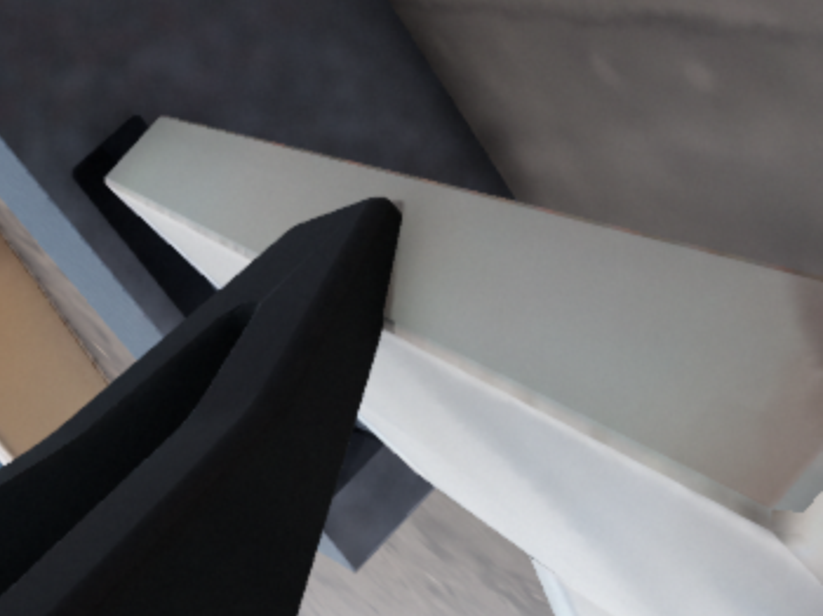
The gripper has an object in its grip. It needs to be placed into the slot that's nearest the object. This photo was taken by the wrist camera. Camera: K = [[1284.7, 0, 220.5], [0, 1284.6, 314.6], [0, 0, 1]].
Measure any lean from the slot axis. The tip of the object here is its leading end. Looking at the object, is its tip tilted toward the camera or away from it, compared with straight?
away

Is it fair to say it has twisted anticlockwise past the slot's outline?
Yes

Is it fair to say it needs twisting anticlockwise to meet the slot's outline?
No

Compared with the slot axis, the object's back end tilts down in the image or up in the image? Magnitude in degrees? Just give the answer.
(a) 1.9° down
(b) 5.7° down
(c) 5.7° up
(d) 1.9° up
b

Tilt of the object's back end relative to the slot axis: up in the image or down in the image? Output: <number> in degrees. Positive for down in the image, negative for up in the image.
5.7

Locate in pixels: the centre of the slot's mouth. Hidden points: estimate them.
(239, 317)

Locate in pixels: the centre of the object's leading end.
(294, 301)

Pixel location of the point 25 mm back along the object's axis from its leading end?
(351, 333)

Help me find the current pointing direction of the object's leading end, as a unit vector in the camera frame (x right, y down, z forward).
[-0.29, -0.20, 0.94]

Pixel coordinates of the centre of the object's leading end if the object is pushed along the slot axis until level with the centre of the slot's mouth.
(264, 294)
